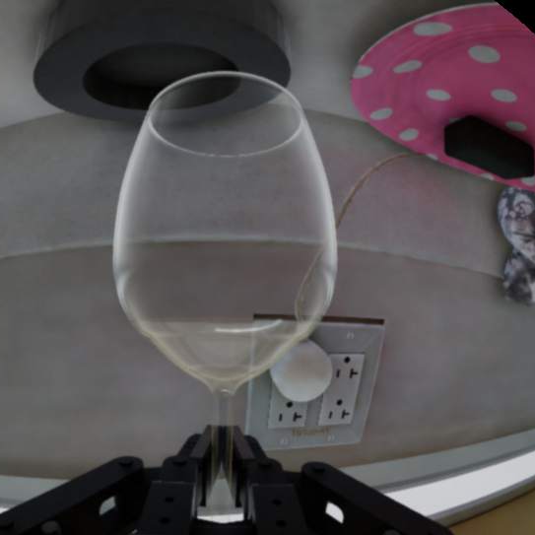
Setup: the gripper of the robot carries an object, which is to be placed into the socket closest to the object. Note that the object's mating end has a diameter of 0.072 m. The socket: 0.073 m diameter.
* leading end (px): [225, 120]
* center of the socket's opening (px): [161, 82]
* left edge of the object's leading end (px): [147, 120]
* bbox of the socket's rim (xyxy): [82, 42, 241, 110]
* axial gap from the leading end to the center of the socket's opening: 26.4 mm
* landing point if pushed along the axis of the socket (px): [225, 72]
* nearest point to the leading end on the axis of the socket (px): [160, 129]
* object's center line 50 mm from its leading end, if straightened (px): [225, 229]

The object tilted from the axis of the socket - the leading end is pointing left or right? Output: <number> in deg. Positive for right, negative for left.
1

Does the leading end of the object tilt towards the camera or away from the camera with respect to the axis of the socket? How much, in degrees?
away, 15°

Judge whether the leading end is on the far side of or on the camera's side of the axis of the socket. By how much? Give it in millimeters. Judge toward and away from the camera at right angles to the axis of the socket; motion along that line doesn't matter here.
camera's side, 10.5 mm

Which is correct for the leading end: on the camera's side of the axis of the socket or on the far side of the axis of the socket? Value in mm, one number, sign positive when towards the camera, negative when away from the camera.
10.5
